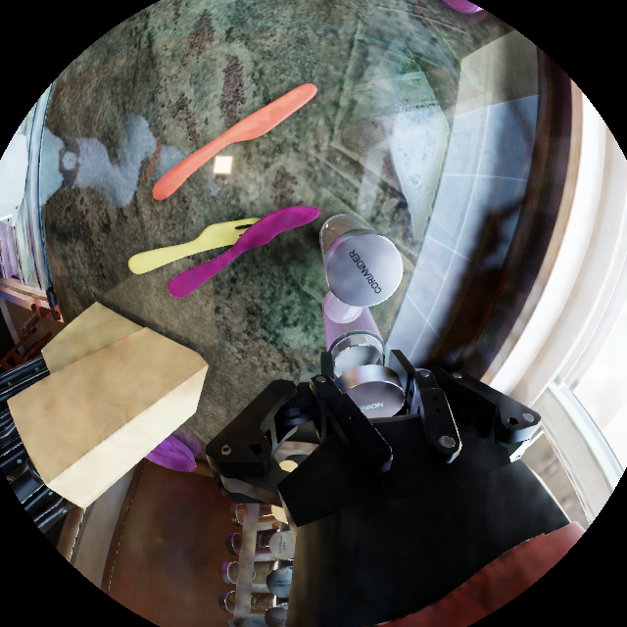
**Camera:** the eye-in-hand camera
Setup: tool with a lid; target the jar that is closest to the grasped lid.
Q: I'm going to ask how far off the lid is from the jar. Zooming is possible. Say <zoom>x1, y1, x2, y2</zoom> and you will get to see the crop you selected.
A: <zoom>310, 330, 420, 440</zoom>
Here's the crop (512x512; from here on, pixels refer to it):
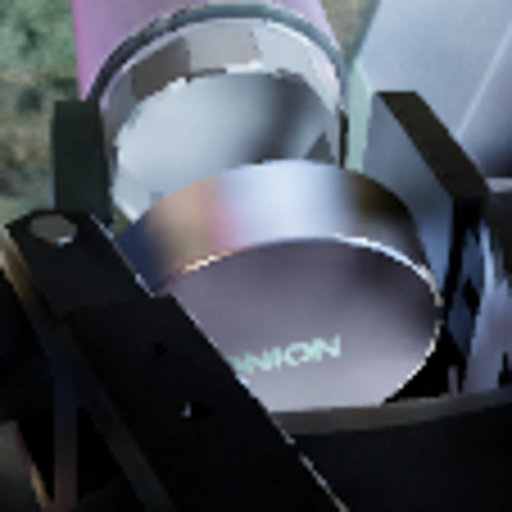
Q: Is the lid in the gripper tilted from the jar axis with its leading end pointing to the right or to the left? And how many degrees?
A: right, 1°
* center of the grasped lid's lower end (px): [260, 280]
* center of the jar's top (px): [230, 161]
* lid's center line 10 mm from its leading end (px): [272, 339]
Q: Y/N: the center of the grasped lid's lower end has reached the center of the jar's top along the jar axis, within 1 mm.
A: no
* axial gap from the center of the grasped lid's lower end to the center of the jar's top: 26 mm
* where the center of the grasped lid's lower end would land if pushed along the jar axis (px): [228, 151]
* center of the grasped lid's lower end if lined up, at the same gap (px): [261, 290]
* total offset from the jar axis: 2 mm
